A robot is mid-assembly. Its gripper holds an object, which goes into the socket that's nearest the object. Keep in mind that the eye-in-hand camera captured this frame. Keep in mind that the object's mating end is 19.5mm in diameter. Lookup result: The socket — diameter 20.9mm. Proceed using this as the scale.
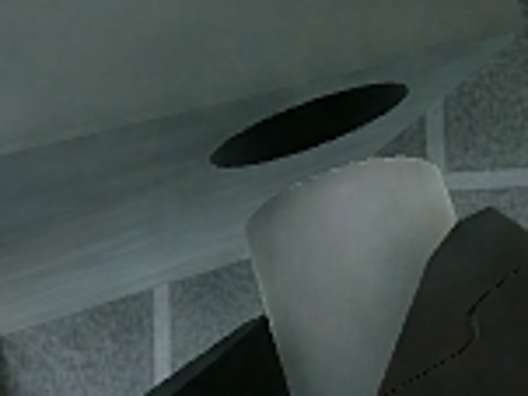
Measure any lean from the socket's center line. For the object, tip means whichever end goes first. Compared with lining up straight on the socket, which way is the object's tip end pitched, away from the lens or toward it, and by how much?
Away from the lens, 10°
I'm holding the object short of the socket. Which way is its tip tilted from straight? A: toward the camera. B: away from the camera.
B
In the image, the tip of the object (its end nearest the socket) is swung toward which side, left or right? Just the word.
right
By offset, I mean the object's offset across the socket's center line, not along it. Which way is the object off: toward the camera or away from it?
Toward the camera, 4.5 mm.
